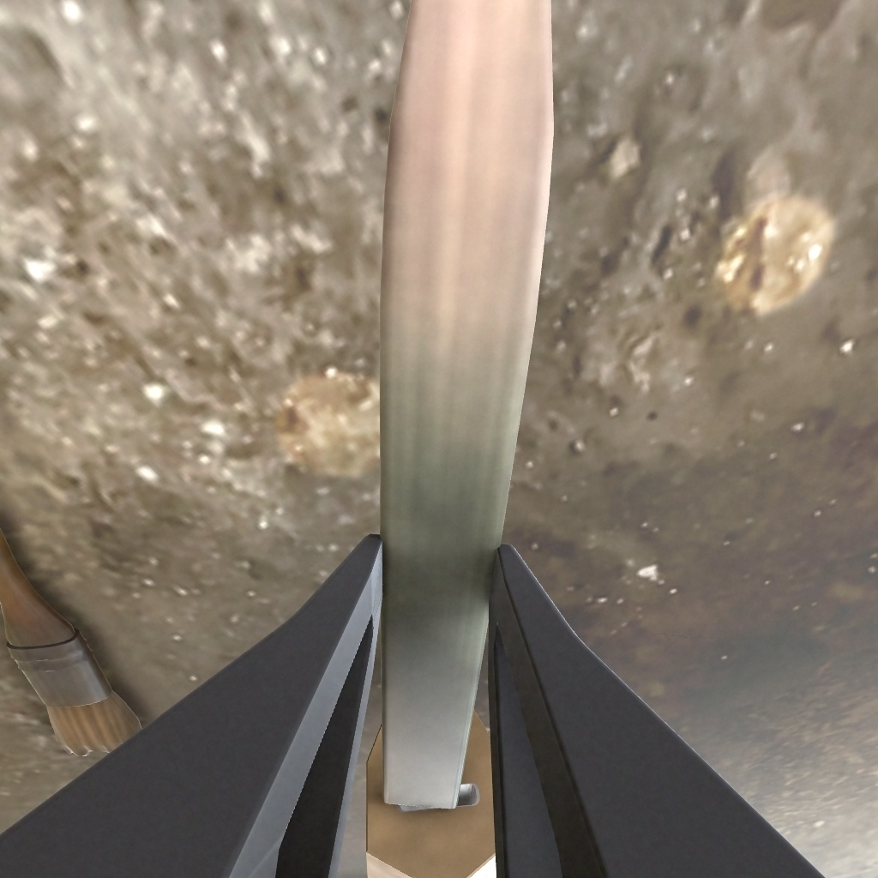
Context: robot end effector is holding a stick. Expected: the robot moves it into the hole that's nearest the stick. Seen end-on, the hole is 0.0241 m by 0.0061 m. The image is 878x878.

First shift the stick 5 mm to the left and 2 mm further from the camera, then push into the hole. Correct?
Not yet. That move goes the wrong way. Swing the stick's tail end 4° further from the camera, pivoting on its leading end. Twist it 9° anticlockwise, as seen from its tail end. Move the stick 5 mm to the right and 2 mm further from the camera. Then guide it straight in.
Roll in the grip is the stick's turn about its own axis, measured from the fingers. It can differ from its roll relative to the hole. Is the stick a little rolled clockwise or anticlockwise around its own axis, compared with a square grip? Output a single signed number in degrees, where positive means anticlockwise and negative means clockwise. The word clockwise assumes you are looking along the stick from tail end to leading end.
0
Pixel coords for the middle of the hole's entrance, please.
(437, 797)
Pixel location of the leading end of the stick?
(420, 800)
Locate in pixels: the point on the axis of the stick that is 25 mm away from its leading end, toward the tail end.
(423, 762)
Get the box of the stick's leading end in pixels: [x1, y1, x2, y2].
[382, 789, 457, 811]
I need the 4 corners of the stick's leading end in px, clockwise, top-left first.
(384, 789), (457, 795), (456, 811), (382, 805)
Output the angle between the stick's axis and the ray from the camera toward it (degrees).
21
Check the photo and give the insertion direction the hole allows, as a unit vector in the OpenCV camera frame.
[-0.04, 0.84, 0.54]
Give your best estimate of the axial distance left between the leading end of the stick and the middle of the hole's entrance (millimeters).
1
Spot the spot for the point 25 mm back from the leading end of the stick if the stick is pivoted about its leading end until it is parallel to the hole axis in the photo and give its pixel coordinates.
(422, 756)
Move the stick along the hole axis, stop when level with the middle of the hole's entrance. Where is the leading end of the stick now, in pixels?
(420, 802)
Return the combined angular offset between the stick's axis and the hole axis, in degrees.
4
